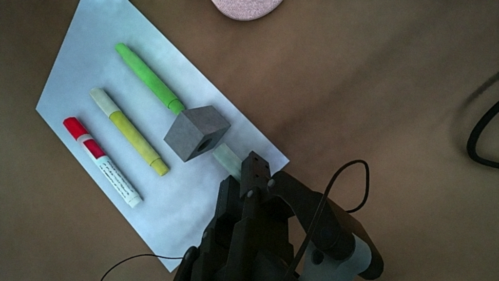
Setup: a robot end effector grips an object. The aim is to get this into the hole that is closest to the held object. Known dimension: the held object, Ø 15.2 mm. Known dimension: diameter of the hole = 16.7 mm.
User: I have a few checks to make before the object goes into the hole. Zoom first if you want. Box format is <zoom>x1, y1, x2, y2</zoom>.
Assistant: <zoom>180, 100, 280, 200</zoom>
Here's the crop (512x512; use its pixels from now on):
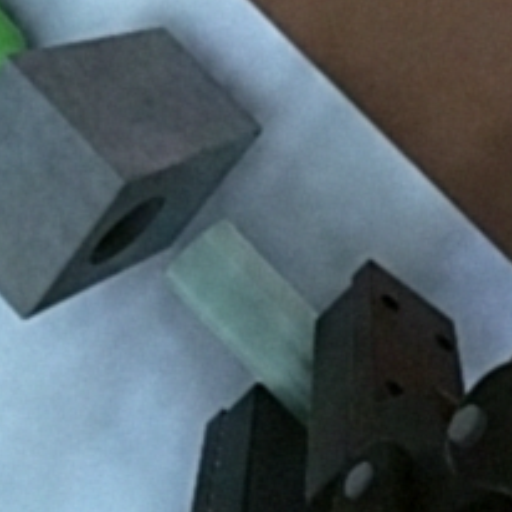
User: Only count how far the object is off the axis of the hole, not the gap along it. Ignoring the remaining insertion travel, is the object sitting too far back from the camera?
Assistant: Yes.
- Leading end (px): x=195, y=249
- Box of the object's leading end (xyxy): [163, 219, 226, 278]
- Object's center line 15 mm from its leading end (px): x=252, y=309
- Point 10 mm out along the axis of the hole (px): x=167, y=272
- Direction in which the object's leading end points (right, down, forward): [-0.70, -0.71, 0.09]
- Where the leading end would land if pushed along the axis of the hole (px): x=163, y=215
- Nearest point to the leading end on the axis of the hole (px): x=160, y=266
